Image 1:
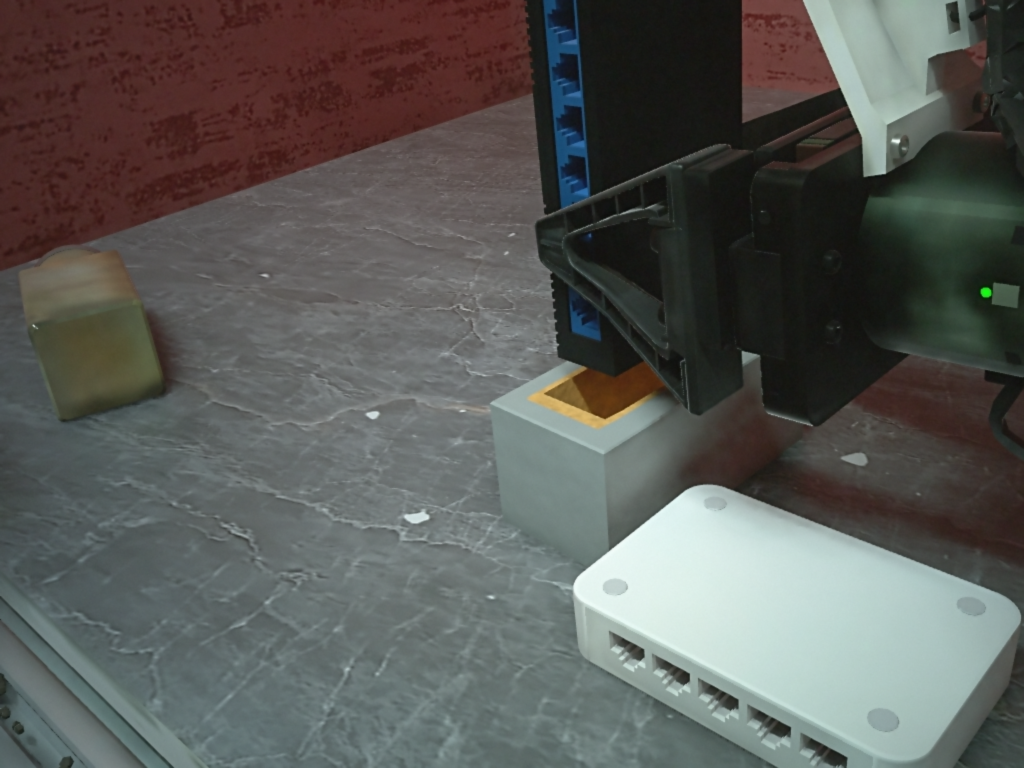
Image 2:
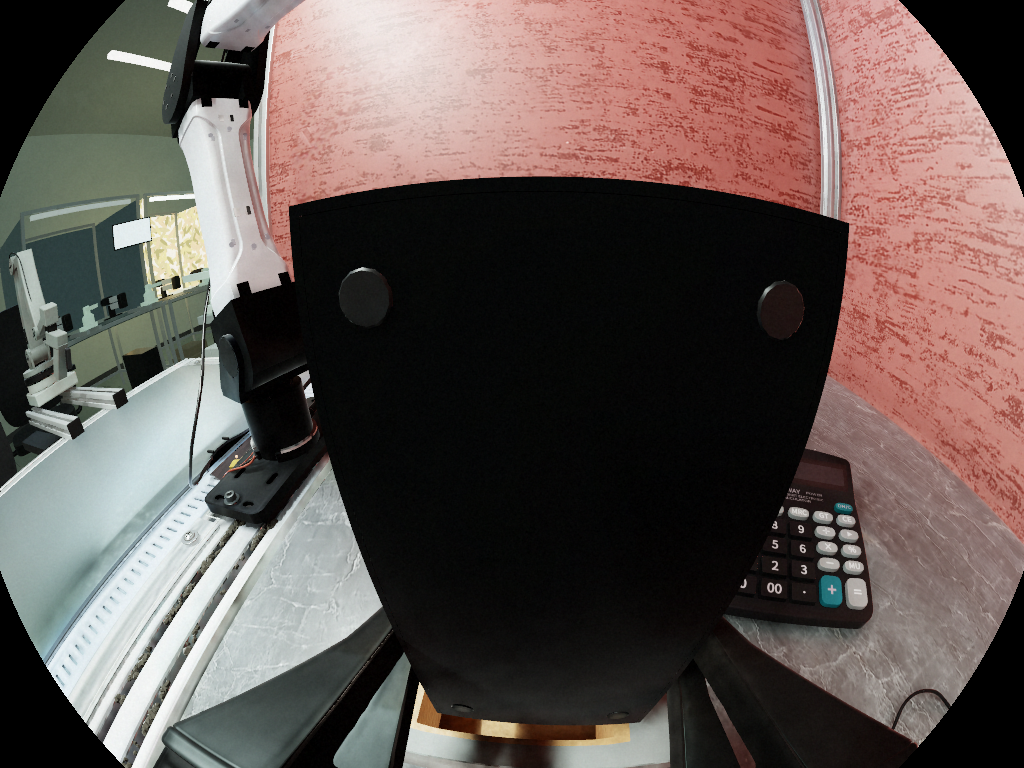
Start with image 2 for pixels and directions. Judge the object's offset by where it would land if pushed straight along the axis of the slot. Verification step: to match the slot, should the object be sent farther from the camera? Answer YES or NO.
NO

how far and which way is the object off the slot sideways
8 mm right
